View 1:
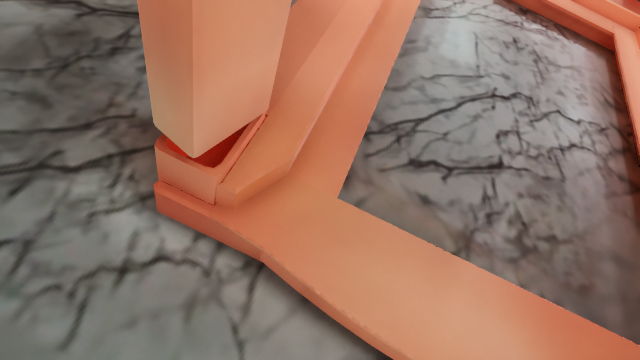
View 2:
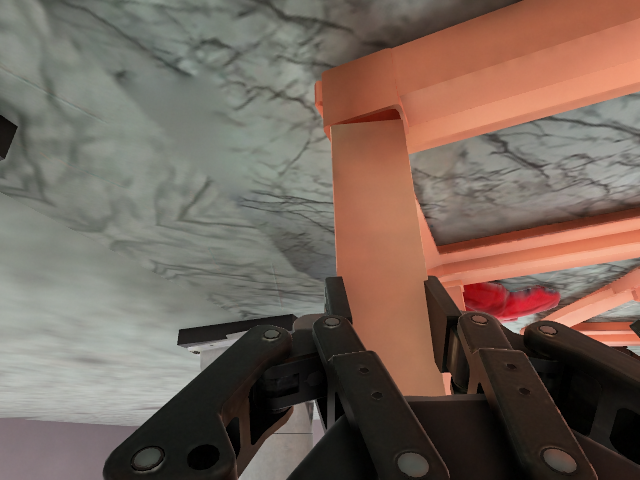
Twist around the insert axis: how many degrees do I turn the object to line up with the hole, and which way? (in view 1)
18°, counterclockwise

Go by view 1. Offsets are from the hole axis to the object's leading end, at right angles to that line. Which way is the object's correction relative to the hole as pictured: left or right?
Right

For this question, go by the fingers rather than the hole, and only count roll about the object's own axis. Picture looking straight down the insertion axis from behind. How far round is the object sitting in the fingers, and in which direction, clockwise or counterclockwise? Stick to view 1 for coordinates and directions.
7° counterclockwise

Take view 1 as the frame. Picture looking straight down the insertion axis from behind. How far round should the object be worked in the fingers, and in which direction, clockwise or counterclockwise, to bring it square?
7° clockwise
